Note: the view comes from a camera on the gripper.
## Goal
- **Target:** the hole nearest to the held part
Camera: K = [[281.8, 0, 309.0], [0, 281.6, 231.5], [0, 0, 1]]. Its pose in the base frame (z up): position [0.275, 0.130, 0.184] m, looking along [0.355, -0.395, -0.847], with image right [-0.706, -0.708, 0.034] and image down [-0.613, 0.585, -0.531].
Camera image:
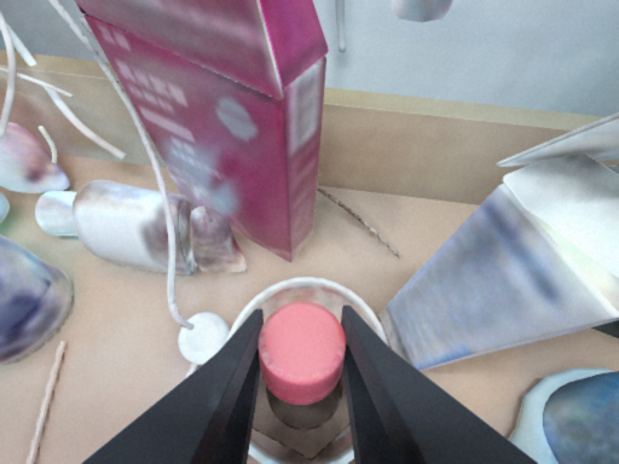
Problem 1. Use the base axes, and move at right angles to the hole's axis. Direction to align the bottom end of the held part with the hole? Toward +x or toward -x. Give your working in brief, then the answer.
Move to the right ≈ 1.8 mm, along [-0.71, -0.71, 0.00]
Move toward the bottom of the picture ≈ 6.5 mm, along [-0.71, 0.71, 0.00]
x: 1.8 × -0.71 + 6.5 × -0.71 = -5.9 mm
Final answer: -x
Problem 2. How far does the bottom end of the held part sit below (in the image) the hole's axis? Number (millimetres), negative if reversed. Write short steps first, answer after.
Lower end at (301, 359), hole at (304, 383)
Gap along the axis ≈ 25.2 mm
Pushed straight in, it lands at (300, 367)
Its miss has a component of 15.7 px toward the top of the picture
Scale that way ≈ 2.4 px/mm
Offset = 15.7 / 2.4 = 6.5 mm
Final answer: -6.5
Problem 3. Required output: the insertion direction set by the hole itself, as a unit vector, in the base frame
[0.00, 0.00, -1.00]
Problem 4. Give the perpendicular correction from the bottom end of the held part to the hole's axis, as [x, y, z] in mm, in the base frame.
[-5.9, 3.3, 0.0]
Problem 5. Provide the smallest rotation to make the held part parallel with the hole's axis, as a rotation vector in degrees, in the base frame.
[-12, -12, 0]
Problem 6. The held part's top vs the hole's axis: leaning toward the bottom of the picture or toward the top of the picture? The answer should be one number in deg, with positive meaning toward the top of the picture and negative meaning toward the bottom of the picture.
+17
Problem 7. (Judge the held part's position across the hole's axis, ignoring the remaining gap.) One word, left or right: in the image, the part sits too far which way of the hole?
left
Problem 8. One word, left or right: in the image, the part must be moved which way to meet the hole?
right
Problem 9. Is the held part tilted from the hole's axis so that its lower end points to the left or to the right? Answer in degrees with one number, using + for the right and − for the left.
0
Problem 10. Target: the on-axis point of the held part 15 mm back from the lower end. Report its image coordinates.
(302, 340)
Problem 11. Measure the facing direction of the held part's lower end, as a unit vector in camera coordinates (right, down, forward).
[-0.04, 0.76, 0.65]
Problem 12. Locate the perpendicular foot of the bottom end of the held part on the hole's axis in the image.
(305, 378)
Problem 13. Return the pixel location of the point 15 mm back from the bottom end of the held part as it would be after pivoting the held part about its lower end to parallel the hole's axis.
(301, 353)
